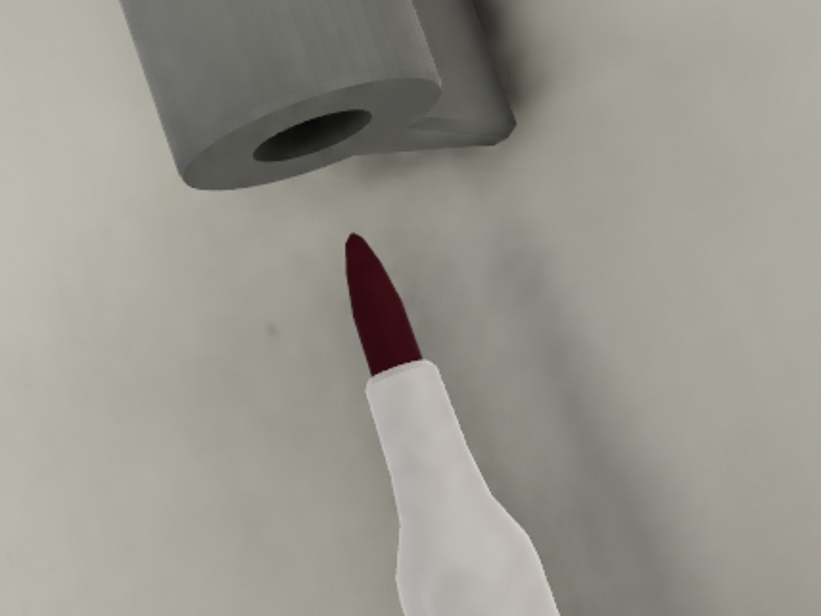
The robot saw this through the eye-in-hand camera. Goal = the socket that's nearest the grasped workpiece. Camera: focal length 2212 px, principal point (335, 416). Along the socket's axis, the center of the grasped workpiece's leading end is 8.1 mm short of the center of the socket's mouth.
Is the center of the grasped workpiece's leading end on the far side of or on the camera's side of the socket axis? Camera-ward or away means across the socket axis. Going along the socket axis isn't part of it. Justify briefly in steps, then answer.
Leading end at (351, 233), socket at (312, 136)
Gap along the axis ≈ 8.1 mm
Pushed straight in, it lands at (309, 114)
Its miss has a component of 21.8 px towards the camera
Scale that way ≈ 4.1 px/mm
Offset = 21.8 / 4.1 = 5.3 mm
Answer: camera's side

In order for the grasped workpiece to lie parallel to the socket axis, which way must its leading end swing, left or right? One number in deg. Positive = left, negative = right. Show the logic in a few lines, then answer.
Leading end at (351, 233)
20 mm back along its center line: (455, 539)
If it were straight, that would be at (459, 538)
The difference has a component of 3.5 px left
At about 16.5 px/mm, that's 3.5 / 16.5 = 0.2 mm
Its tail end leans asin(0.2 / 20) = 1° that way, so its leading end points right
Answer: 1

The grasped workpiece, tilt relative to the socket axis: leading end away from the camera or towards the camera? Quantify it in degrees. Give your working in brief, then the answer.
If it were straight, the grasped workpiece would be seen about 78° from end-on
It's seen about 78° from end-on
Its tail end leans 78 - 78 = 0°
Answer: 0°
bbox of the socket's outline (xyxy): [252, 110, 372, 162]
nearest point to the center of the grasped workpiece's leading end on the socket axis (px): (353, 251)
